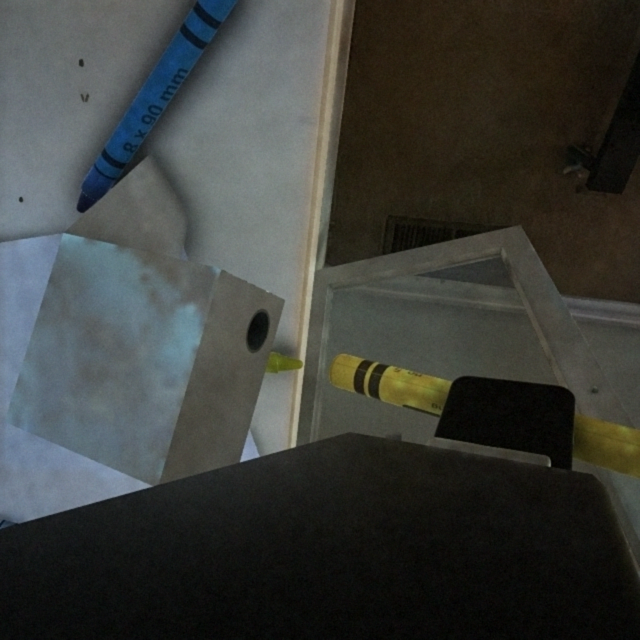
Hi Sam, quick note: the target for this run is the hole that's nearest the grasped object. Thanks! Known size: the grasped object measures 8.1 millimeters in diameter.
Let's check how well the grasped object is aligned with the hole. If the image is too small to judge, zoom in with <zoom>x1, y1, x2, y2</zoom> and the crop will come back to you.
<zoom>160, 230, 490, 560</zoom>
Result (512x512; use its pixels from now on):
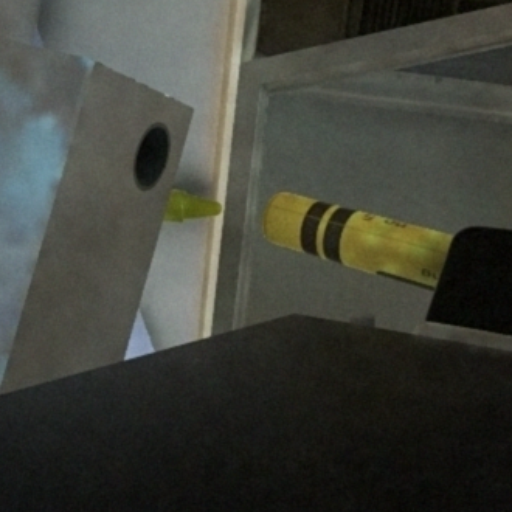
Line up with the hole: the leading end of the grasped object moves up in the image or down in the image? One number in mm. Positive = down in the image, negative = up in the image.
-3.8
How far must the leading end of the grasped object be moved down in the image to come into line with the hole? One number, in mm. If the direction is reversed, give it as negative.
-3.8
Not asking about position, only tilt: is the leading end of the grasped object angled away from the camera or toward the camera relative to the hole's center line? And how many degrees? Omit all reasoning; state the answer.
13° away
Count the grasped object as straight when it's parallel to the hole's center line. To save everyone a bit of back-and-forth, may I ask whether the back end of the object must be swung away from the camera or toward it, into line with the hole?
Away
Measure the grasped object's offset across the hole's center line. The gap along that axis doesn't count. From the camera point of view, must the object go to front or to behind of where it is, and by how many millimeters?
To front, 11.7 mm
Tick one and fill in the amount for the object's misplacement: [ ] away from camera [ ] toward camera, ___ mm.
Away from camera, 11.7 mm
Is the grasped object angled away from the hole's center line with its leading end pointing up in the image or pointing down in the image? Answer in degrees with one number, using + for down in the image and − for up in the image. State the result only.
0
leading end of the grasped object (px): (276, 216)
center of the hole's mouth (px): (152, 156)
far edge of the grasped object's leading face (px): (289, 219)
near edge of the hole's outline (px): (138, 152)
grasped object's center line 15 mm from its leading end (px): (361, 240)
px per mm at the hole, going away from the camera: 3.1
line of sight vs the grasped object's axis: 58°
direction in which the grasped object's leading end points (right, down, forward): [-0.80, -0.18, 0.57]
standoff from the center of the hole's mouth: 17.4 mm
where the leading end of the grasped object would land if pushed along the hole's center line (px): (178, 189)
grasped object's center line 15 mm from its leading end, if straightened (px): (368, 242)
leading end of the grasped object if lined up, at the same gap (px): (257, 184)
